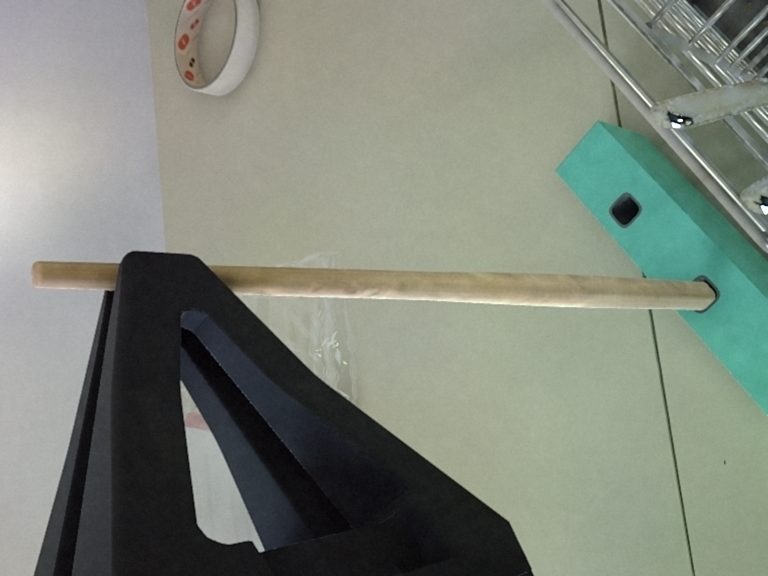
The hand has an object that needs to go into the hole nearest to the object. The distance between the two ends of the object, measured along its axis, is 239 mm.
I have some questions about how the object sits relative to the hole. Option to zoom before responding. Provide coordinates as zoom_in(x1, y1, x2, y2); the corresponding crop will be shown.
zoom_in(658, 240, 768, 350)
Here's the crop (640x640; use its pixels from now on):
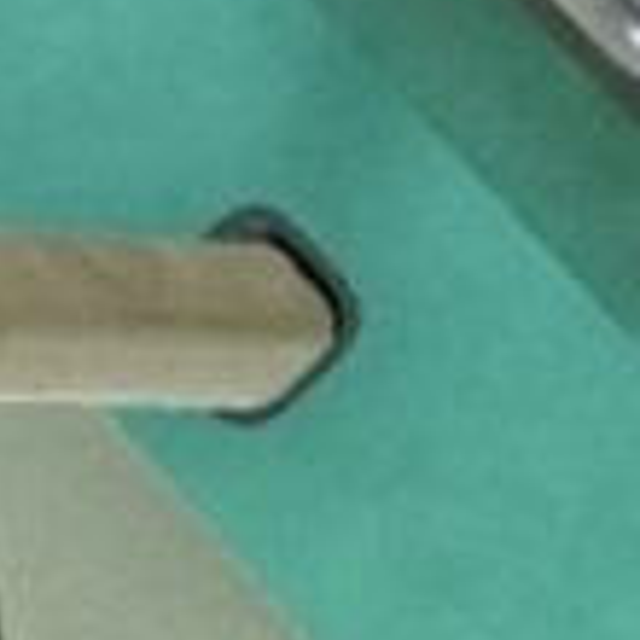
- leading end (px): (261, 325)
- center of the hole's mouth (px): (250, 316)
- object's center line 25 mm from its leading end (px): (69, 318)
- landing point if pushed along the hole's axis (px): (298, 326)
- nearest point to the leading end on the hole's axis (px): (212, 314)

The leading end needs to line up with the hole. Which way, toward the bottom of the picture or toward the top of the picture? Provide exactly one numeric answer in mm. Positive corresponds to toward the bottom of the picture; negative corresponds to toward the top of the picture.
-1

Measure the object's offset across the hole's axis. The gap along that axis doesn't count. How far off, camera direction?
3 mm too close to the camera.
